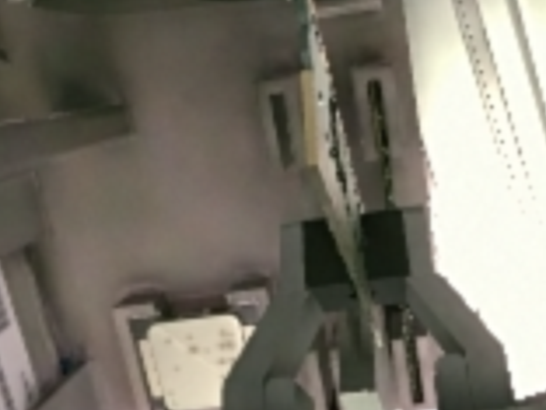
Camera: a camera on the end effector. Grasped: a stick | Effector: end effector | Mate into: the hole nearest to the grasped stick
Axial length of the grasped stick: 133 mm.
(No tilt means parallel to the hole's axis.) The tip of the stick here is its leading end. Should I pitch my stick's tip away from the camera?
No.
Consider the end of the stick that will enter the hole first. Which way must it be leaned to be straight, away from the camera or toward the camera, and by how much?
Toward the camera, 18.1°
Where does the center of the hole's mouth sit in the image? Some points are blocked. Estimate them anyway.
(353, 315)
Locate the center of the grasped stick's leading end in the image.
(376, 300)
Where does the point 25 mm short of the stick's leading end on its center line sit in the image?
(370, 282)
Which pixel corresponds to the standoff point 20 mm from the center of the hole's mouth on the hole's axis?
(343, 284)
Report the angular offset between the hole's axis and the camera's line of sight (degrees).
30.8
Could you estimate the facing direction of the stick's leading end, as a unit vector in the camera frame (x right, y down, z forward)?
[0.01, 0.41, 0.91]
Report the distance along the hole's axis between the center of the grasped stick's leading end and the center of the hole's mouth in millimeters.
5.2 mm
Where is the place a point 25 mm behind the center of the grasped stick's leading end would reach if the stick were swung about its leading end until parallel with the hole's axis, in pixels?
(365, 259)
